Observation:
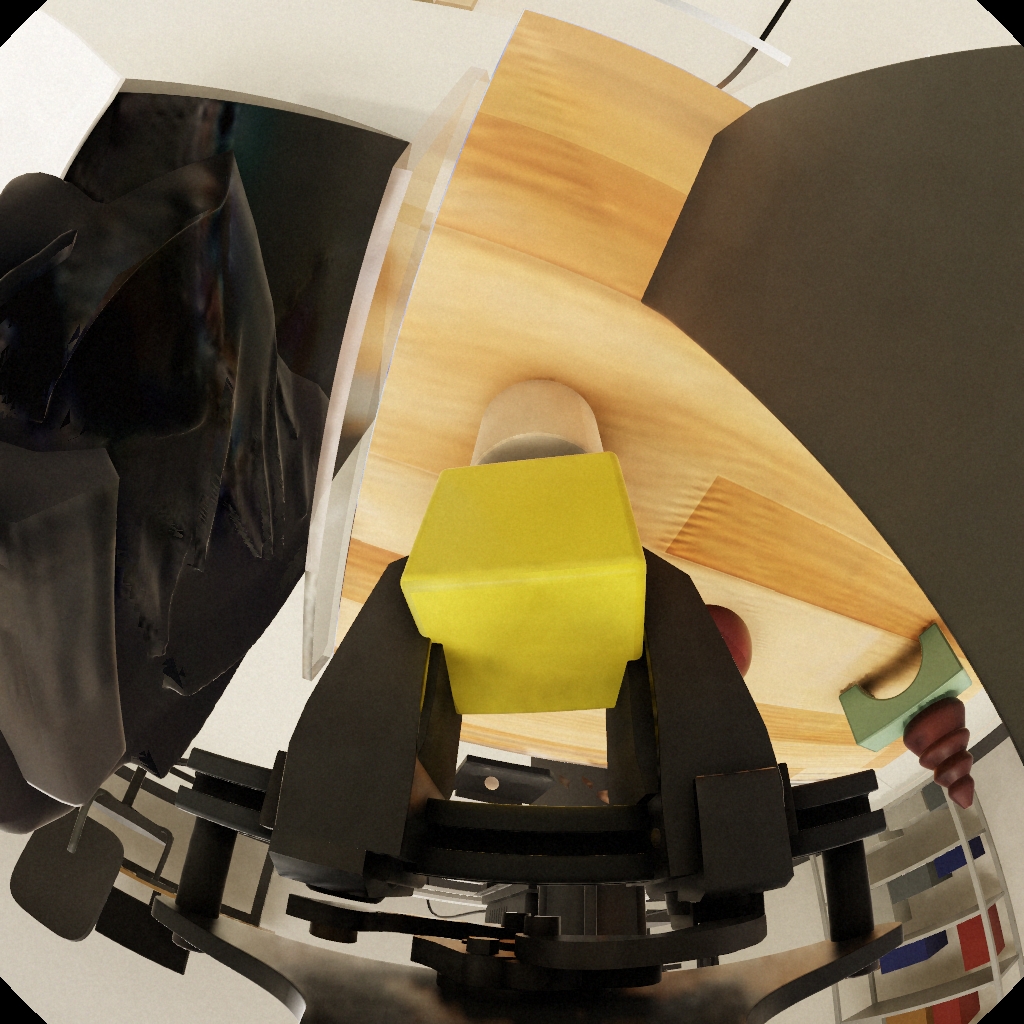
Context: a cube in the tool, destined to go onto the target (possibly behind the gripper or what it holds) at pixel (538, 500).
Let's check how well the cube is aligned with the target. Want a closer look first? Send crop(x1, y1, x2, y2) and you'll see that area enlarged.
crop(270, 340, 670, 740)
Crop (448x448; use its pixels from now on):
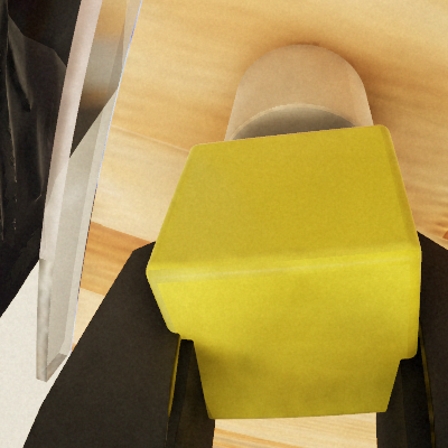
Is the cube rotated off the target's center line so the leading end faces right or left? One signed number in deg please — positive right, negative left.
+0.4
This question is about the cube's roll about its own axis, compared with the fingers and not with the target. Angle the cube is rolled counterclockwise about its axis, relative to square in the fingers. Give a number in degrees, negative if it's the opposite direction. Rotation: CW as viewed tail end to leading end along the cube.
+8.0
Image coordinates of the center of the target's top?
(300, 179)
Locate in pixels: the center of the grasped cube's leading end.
(299, 213)
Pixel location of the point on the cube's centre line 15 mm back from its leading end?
(298, 278)
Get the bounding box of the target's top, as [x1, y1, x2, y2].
[217, 105, 383, 242]
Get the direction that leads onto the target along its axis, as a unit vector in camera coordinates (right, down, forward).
[0.05, -0.58, 0.81]
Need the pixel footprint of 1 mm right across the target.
5.8
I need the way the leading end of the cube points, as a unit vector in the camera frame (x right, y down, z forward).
[0.06, -0.56, 0.83]
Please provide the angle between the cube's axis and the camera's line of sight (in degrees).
36.2
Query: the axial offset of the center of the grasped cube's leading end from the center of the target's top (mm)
10
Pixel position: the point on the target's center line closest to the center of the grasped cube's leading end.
(300, 213)
